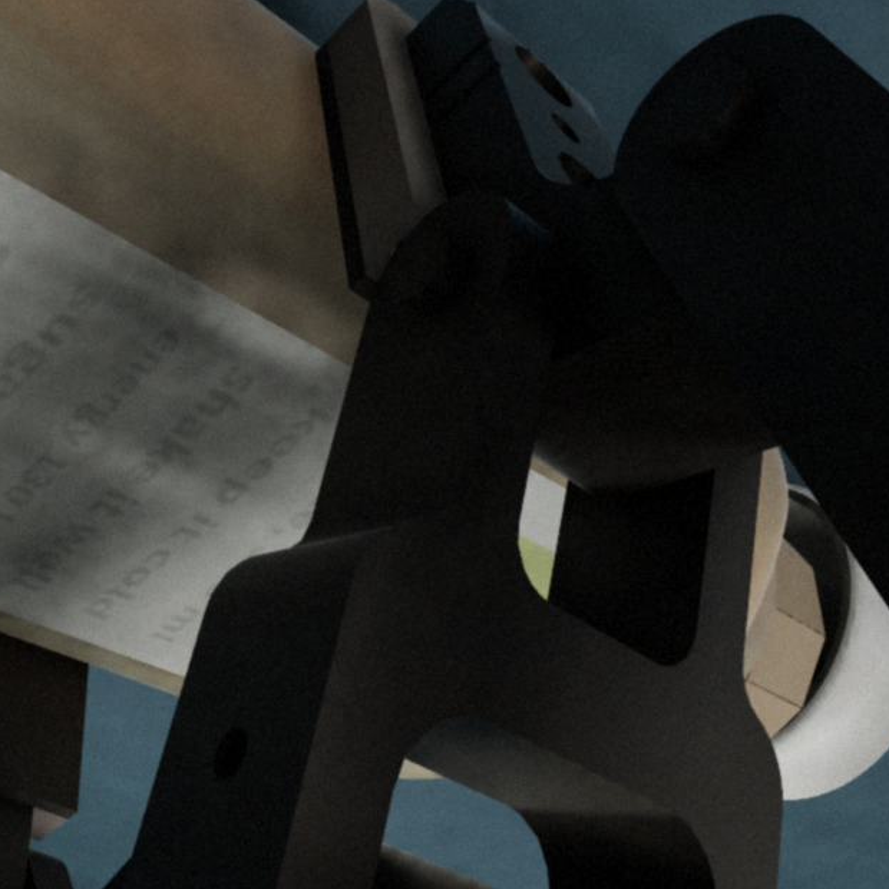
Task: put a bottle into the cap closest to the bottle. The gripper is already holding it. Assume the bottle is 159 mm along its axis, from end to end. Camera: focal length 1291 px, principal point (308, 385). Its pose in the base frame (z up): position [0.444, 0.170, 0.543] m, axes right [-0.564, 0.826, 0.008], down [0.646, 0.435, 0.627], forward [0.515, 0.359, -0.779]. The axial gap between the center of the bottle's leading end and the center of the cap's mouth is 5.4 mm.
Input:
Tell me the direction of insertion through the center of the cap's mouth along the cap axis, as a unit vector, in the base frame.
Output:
[0.00, 1.00, 0.00]
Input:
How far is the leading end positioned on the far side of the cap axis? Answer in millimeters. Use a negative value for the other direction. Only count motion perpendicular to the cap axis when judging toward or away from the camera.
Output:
-3.0
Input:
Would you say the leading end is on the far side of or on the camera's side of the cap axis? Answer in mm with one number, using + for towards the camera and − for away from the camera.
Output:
3.0
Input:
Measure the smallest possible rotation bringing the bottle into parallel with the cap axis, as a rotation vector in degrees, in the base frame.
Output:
[9, 0, 7]
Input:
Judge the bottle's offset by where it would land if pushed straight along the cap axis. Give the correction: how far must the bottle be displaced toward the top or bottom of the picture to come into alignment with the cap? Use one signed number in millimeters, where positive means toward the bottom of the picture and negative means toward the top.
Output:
-4.2 mm
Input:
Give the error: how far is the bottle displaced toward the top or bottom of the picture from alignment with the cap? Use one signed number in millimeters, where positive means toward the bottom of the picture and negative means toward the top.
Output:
+4.2 mm
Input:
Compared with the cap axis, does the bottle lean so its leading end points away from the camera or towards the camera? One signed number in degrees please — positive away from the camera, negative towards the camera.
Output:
11
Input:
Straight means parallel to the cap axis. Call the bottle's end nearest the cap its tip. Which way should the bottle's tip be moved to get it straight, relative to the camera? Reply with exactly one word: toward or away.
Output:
toward
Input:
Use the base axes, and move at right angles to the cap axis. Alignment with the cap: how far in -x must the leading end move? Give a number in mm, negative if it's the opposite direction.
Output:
1.7
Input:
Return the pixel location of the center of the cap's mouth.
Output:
(728, 618)
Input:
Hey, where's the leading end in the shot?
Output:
(700, 639)
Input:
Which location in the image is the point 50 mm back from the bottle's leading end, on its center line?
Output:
(442, 503)
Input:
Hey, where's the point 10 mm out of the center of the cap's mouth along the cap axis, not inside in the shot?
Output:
(675, 591)
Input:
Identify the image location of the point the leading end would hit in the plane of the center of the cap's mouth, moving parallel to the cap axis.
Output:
(728, 653)
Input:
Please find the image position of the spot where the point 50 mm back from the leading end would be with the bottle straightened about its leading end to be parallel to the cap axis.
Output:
(400, 486)
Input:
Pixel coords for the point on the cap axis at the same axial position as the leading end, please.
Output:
(700, 604)
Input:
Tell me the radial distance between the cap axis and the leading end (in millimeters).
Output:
5.2 mm
